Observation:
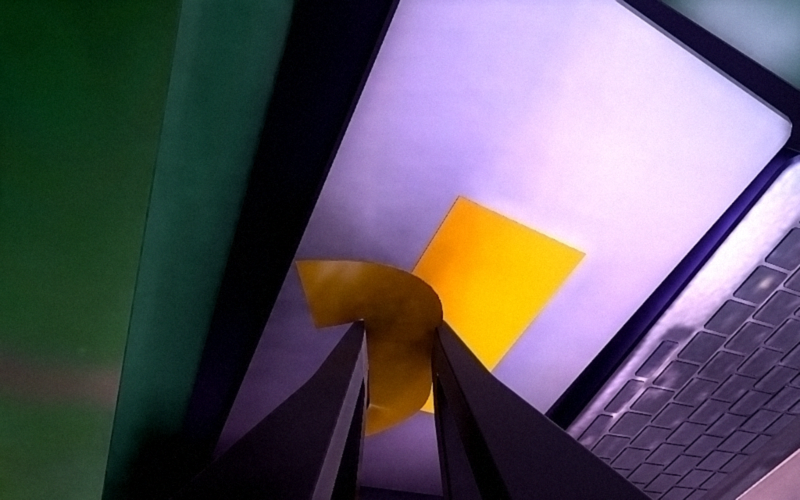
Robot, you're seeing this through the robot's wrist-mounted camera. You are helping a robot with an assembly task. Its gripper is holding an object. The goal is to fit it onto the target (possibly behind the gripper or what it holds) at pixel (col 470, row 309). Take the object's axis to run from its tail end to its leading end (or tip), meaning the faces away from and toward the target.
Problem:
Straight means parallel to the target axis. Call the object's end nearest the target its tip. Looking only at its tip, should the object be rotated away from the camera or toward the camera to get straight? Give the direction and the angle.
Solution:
Away from the camera, 19°
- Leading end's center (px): (385, 364)
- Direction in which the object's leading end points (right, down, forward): [-0.17, -0.76, 0.63]
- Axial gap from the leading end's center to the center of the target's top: 17.4 mm
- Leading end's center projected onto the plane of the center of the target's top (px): (379, 324)
